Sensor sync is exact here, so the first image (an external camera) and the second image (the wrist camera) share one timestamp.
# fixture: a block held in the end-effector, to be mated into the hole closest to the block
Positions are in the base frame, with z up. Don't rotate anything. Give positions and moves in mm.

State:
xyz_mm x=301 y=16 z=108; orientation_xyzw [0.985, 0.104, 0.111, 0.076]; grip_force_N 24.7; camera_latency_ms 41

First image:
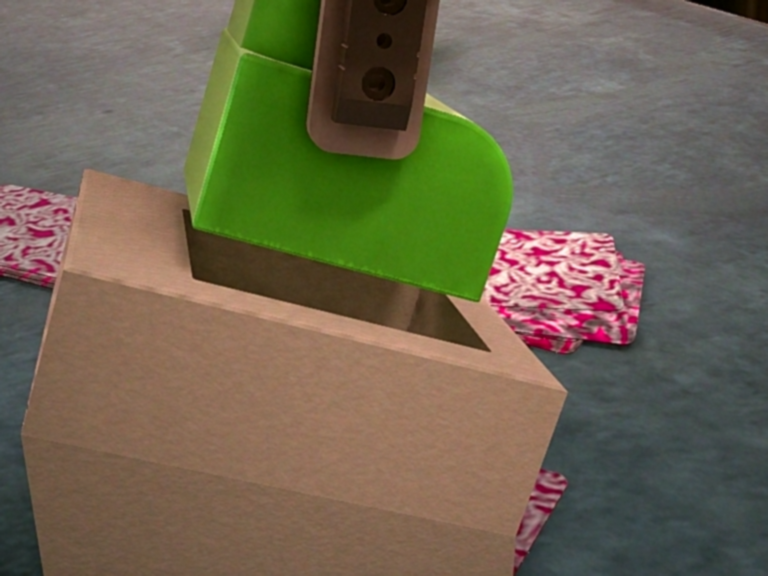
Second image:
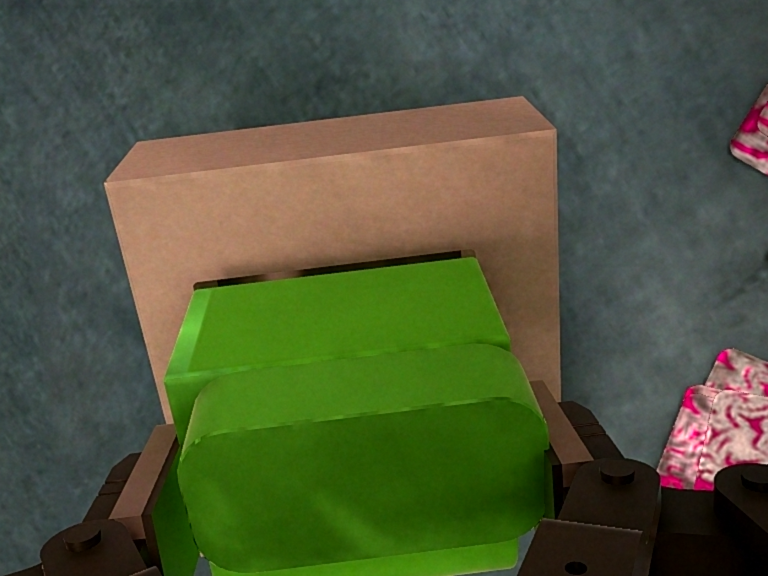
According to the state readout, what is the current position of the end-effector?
x=301 y=16 z=108
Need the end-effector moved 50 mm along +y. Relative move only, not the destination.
x=0 y=50 z=0
